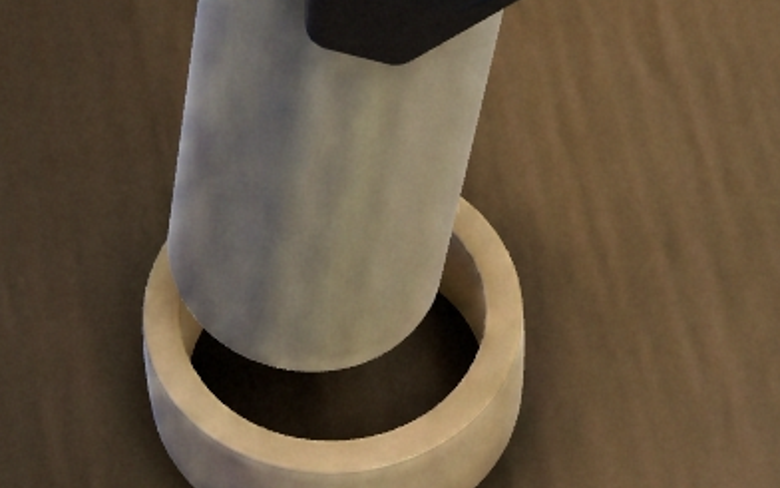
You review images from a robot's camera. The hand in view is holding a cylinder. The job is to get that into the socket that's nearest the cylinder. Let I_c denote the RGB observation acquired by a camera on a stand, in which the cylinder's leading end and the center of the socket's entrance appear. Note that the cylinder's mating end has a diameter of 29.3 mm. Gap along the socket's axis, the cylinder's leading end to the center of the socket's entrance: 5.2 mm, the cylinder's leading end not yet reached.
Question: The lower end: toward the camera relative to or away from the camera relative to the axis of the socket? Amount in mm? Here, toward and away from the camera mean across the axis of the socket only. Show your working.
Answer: Lower end at (305, 253), socket at (332, 309)
Gap along the axis ≈ 5.2 mm
Pushed straight in, it lands at (306, 281)
Its miss has a component of 29.7 px away from the camera
Scale that way ≈ 7.79 px/mm
Offset = 29.7 / 7.79 = 3.8 mm
Answer: Away, 3.8 mm
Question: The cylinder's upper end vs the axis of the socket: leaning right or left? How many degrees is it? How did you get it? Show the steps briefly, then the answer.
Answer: Lower end at (305, 253)
30 mm back along its center line: (333, 102)
If it were straight, that would be at (295, 85)
The difference has a component of 37.7 px right
At about 9.96 px/mm, that's 37.7 / 9.96 = 3.8 mm
Its upper end leans asin(3.8 / 30) = 7° that way, so its lower end points left
Answer: Right, 7°
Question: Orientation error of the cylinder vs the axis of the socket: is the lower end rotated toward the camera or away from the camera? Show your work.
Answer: If it were straight, the cylinder would be seen about 34° from end-on
It's seen about 31° from end-on
Its upper end leans 34 - 31 = 3° toward the camera, so its lower end points away from the camera
Answer: Away
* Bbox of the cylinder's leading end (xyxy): [166, 136, 441, 374]
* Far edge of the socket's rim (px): (325, 183)
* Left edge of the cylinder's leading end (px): (166, 252)
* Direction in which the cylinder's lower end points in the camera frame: [-0.15, 0.52, 0.84]
